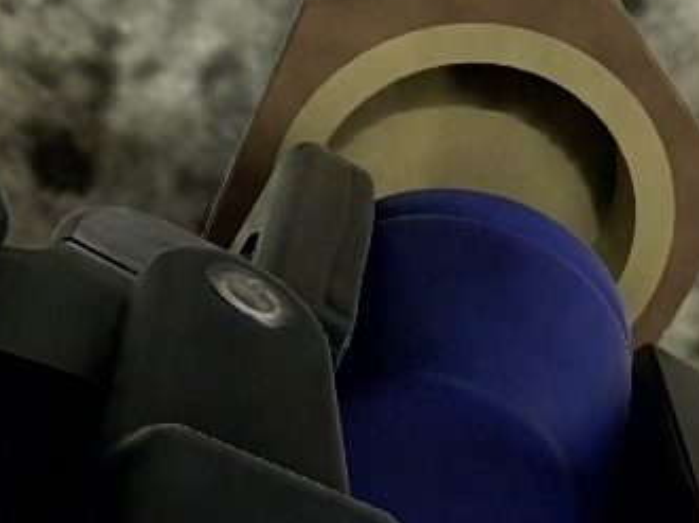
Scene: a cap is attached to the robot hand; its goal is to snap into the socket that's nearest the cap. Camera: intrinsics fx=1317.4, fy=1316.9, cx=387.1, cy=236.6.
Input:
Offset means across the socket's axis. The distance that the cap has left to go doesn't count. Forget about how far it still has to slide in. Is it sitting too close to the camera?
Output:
No
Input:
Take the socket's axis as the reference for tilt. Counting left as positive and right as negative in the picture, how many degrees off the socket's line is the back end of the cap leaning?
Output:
12.7°
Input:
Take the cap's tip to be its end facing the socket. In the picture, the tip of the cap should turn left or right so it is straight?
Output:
left
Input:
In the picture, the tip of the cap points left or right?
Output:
right
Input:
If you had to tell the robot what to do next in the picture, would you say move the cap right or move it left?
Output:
I'd say move it right.
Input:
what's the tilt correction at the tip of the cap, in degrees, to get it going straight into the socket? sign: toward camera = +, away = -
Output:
-12.6°
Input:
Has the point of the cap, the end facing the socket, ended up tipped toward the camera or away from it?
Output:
Toward the camera
